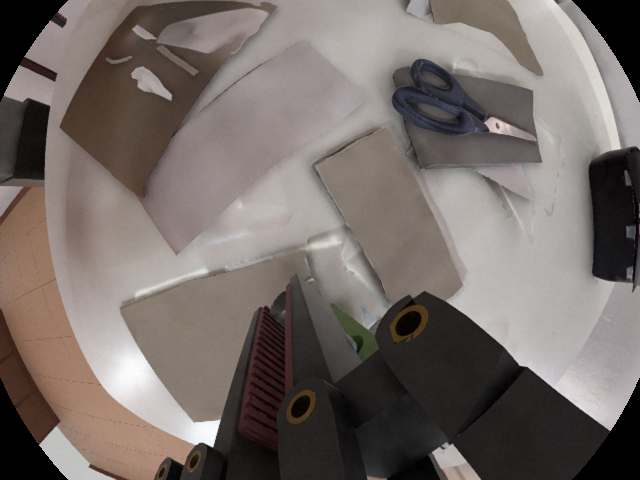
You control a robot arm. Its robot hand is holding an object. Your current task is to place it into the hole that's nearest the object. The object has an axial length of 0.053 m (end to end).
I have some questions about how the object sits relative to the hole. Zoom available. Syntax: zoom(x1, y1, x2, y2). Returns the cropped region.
zoom(290, 310, 390, 410)
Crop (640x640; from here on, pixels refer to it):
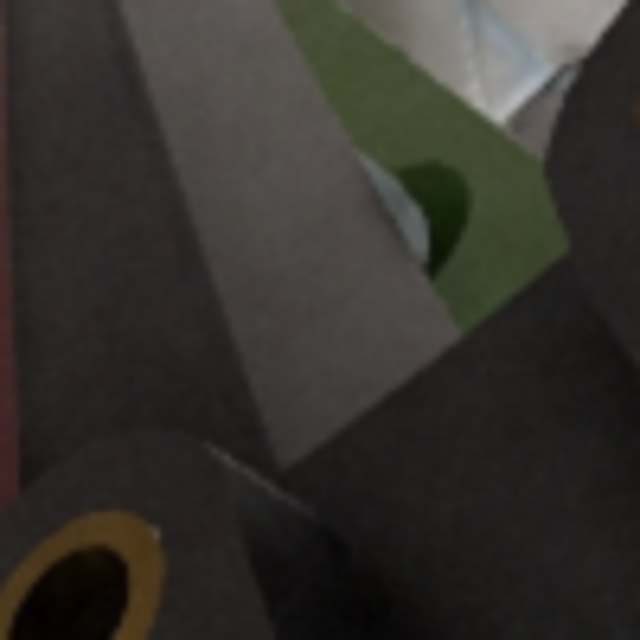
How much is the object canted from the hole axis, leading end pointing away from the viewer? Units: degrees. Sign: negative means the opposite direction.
+15
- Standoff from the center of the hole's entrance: 2 mm
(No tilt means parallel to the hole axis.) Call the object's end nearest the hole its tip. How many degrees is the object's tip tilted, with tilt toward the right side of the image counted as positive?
8°
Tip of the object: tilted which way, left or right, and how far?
8° to the right
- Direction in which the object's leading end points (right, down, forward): [0.62, 0.66, 0.42]
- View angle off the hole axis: 57 deg
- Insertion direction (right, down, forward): [0.61, 0.78, 0.15]
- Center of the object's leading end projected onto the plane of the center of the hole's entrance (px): (379, 279)
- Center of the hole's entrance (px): (372, 250)
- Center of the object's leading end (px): (365, 265)
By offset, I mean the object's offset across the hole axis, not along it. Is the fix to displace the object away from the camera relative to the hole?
Yes
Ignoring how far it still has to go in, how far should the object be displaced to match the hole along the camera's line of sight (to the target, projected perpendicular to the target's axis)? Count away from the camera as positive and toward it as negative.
+5 mm
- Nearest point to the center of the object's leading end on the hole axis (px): (358, 235)
